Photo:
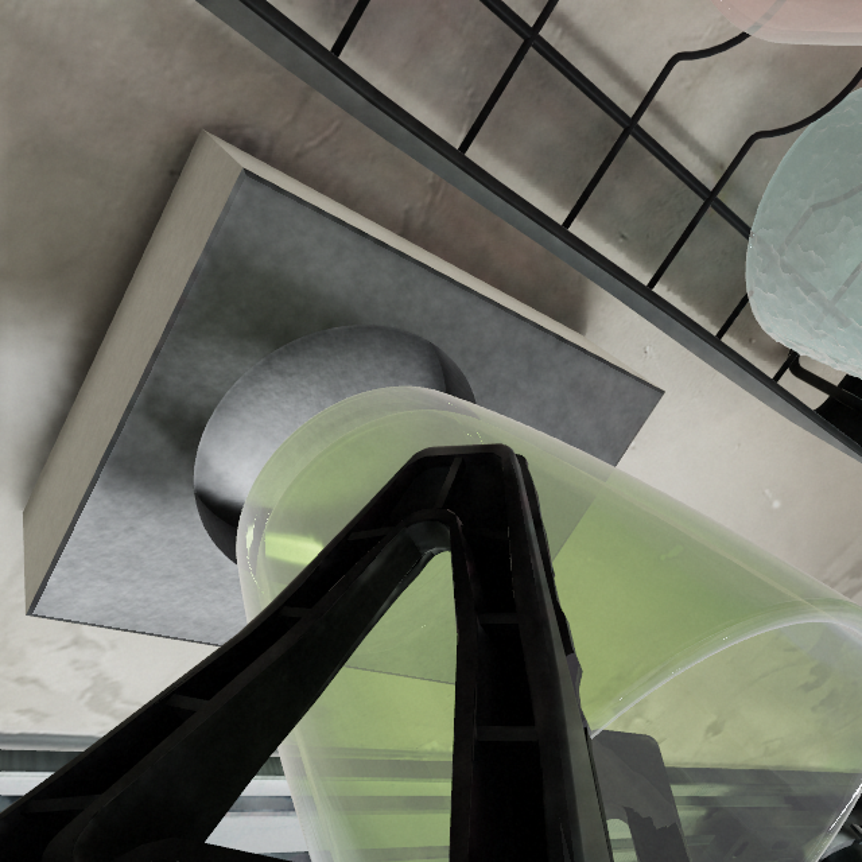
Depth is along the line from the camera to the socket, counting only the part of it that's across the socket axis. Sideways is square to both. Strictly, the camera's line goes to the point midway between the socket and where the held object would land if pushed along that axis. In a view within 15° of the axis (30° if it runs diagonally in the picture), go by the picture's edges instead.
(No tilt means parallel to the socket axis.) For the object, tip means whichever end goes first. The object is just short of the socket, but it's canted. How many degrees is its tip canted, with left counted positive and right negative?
+5°
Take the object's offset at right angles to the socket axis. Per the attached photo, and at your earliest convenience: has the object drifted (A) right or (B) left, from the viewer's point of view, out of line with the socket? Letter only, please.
B
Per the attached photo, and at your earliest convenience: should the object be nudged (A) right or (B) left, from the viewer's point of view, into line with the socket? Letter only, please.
A
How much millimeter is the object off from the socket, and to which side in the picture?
0.8 mm to the left
